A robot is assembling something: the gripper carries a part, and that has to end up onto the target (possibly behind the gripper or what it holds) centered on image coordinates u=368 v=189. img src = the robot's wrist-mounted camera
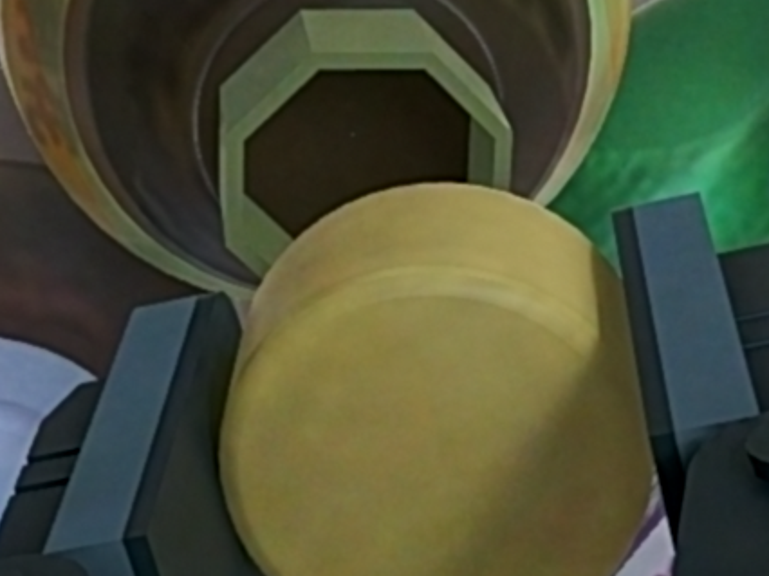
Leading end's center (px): (444, 367)
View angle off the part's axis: 26.4 degrees
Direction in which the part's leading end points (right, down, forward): [0.05, -0.38, 0.93]
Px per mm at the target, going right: 12.0
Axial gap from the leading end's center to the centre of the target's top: 20 mm
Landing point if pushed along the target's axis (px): (411, 264)
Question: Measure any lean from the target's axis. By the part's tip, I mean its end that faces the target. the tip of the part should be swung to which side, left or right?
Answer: left
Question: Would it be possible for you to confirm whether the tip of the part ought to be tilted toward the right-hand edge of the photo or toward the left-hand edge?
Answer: It ought to be tilted toward the left-hand edge.
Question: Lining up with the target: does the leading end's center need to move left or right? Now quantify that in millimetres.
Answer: Left, 2 mm
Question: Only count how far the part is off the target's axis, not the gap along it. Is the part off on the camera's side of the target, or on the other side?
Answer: the other side
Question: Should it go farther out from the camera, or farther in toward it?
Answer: Farther in toward the camera, 8 mm.
